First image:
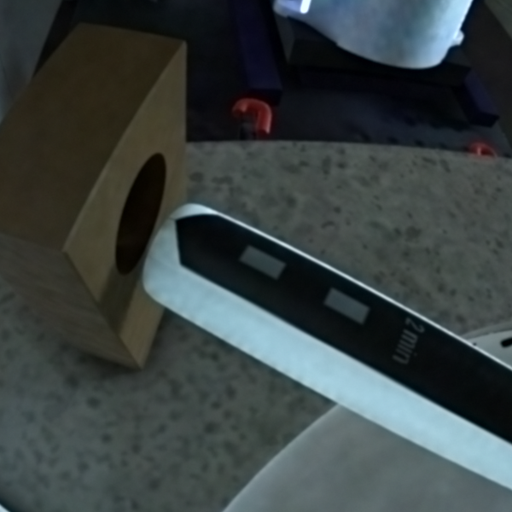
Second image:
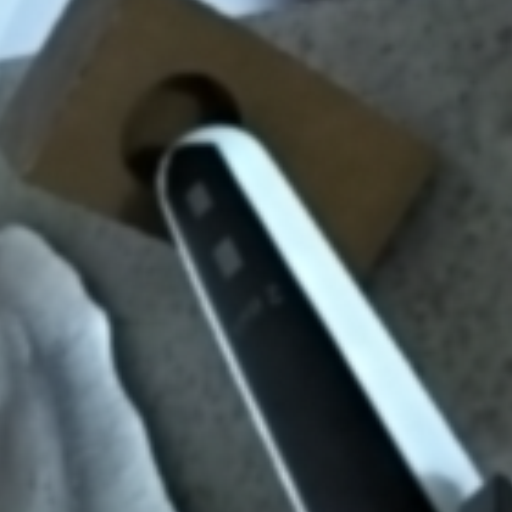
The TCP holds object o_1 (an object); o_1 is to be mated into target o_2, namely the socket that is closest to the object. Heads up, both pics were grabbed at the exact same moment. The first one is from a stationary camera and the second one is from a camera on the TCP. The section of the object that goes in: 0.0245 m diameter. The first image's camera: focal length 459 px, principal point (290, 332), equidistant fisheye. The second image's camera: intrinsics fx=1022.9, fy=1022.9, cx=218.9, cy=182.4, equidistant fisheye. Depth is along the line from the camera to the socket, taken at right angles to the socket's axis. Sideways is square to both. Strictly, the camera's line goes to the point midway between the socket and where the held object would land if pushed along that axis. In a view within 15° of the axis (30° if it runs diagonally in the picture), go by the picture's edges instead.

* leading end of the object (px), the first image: (169, 248)
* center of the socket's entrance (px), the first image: (142, 214)
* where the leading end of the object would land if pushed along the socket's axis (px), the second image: (195, 159)
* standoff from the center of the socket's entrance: 7.2 mm
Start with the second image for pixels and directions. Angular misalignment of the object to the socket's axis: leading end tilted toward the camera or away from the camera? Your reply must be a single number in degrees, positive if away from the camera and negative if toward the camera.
2
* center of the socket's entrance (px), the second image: (182, 135)
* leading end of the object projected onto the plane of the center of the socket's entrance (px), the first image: (139, 239)
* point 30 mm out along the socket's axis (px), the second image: (248, 191)
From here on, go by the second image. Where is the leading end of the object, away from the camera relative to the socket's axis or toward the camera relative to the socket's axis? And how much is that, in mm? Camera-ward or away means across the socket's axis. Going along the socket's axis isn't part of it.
away, 6.5 mm
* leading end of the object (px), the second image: (210, 171)
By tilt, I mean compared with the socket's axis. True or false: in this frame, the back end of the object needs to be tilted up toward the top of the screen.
True
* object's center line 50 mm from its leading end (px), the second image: (290, 321)
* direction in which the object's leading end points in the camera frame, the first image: [-0.89, -0.46, 0.03]
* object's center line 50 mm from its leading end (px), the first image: (370, 350)
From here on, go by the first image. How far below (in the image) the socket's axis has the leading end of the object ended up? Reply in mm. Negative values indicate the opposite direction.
5.4
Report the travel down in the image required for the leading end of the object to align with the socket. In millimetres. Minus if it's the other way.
-5.4
